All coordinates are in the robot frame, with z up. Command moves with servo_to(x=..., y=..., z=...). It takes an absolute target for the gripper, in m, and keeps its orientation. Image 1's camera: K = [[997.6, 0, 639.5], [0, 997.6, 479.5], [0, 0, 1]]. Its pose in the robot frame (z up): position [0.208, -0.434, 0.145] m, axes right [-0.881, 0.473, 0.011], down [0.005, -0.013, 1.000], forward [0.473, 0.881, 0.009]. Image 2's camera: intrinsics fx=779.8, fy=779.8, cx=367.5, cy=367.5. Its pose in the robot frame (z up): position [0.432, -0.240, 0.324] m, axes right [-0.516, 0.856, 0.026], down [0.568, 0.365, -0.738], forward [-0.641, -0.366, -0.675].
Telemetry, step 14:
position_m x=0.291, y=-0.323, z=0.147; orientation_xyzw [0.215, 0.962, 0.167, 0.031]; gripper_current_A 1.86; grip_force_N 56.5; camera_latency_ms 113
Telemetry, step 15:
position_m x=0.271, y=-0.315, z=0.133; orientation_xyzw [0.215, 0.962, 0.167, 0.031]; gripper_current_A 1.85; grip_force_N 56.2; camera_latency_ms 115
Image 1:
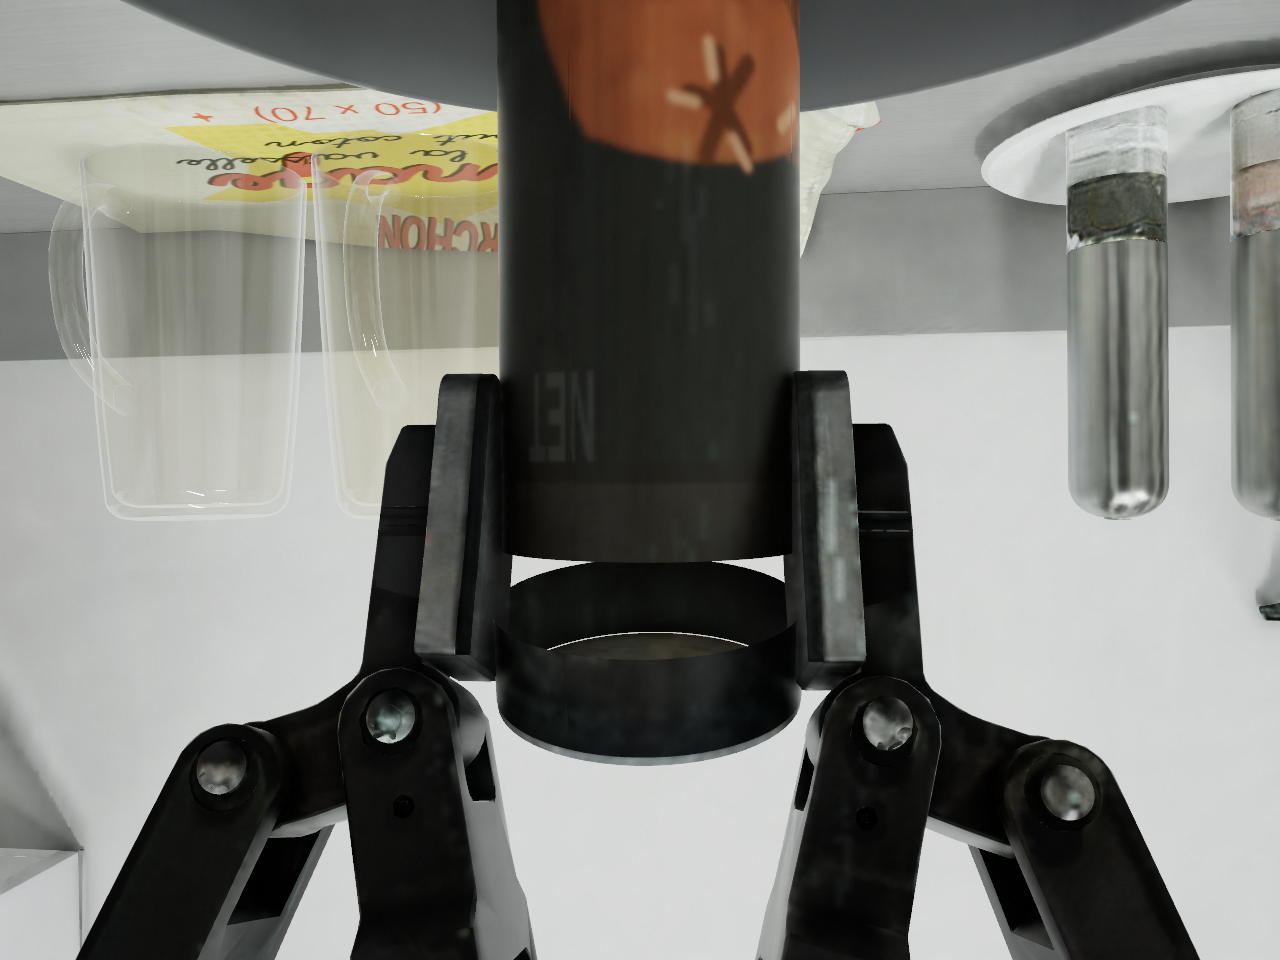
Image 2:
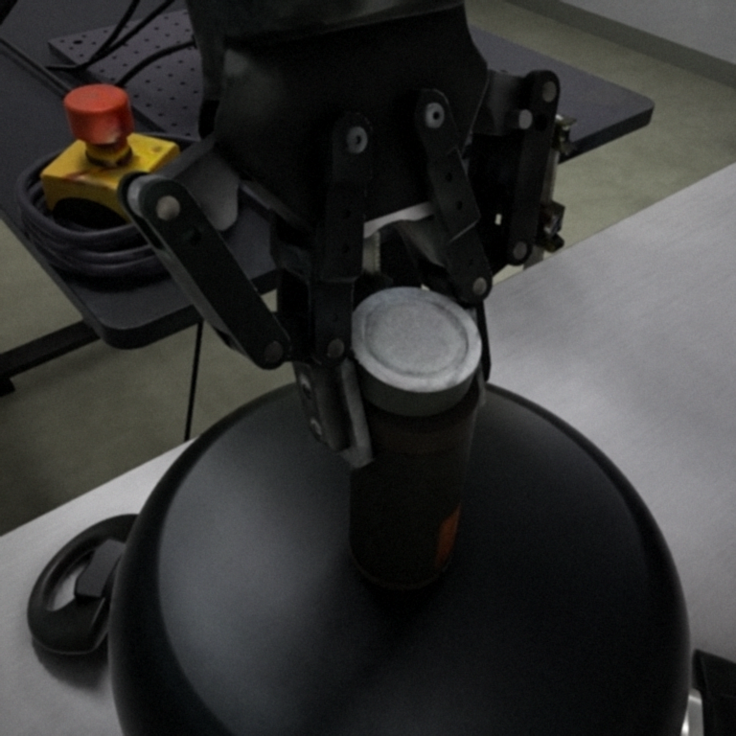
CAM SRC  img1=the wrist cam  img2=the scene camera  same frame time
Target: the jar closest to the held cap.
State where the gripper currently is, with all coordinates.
x=0.271, y=-0.315, z=0.133
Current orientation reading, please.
[0.215, 0.962, 0.167, 0.031]
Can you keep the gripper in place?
servo_to(x=0.271, y=-0.315, z=0.133)
